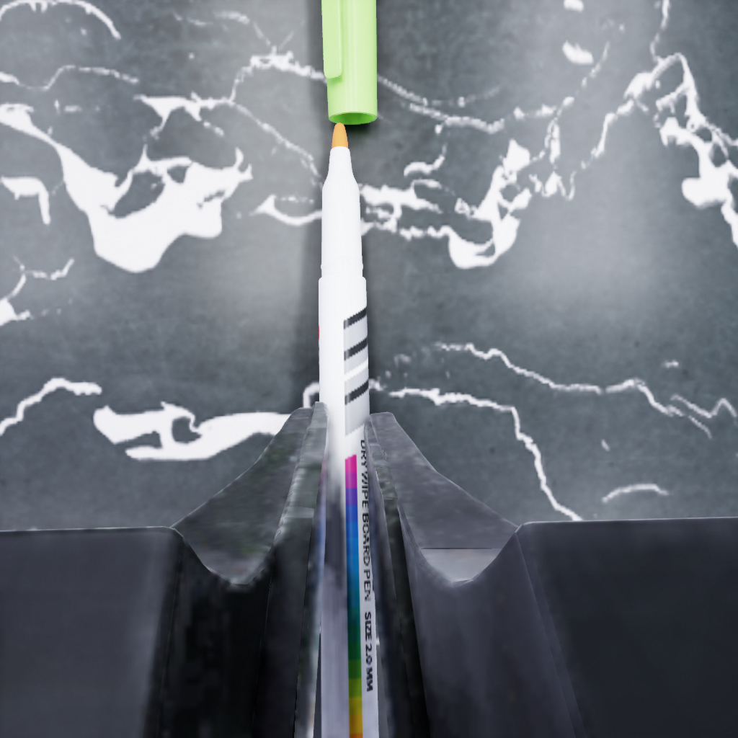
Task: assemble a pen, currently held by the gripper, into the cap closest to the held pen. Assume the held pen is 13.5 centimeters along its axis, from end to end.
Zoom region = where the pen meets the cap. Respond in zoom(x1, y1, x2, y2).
zoom(240, 60, 450, 270)
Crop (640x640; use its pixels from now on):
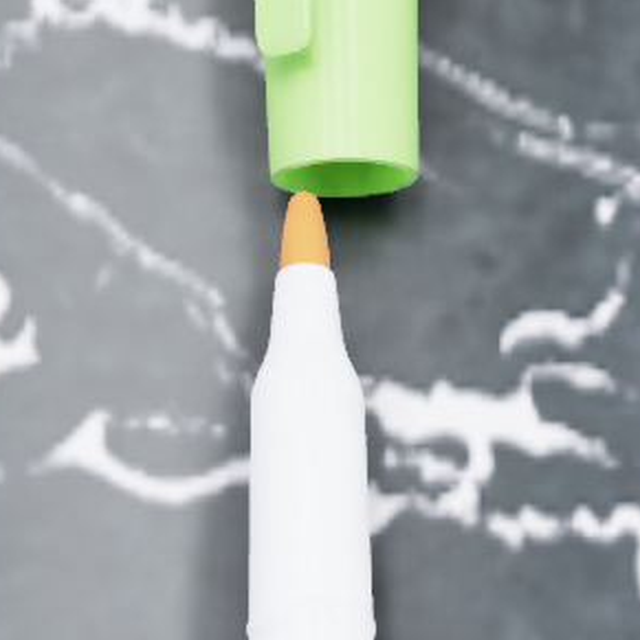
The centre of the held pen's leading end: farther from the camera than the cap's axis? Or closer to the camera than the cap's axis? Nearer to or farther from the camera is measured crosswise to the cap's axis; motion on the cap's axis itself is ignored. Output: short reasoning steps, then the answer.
Leading end at [303, 194], cap at [344, 179]
Gap along the axis ≈ 1.8 mm
Pushed straight in, it lands at [303, 168]
Its miss has a component of 11.6 px closer to the camera
Scale that way ≈ 3.69 px/mm
Offset = 11.6 / 3.69 = 3.1 mm
So: Closer
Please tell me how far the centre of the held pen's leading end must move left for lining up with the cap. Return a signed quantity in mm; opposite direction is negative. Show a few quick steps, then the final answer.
Leading end at [303, 194], cap at [344, 179]
Gap along the axis ≈ 1.8 mm
Pushed straight in, it lands at [303, 168]
Its miss has a component of 41.2 px left
Scale that way ≈ 13.84 px/mm
Offset = 41.2 / 13.84 = 3.0 mm
So: -3.0
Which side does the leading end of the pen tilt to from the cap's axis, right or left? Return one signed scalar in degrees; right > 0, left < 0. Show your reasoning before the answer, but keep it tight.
Leading end at [303, 194]
20 mm back along its center line: [308, 454]
If it were straight, that would be at [312, 476]
The difference has a component of 2.4 px left
At about 14.08 px/mm, that's 2.4 / 14.08 = 0.2 mm
Its rear end leans asin(0.2 / 20) = 1° that way, so its leading end points right
So: 1
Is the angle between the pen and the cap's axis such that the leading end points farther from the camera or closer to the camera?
Farther
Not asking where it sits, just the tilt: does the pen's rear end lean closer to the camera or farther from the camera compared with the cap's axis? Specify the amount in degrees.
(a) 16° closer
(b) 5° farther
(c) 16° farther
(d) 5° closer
a
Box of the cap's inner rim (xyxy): [281, 161, 408, 195]
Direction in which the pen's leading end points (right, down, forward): [-0.02, -0.98, 0.20]
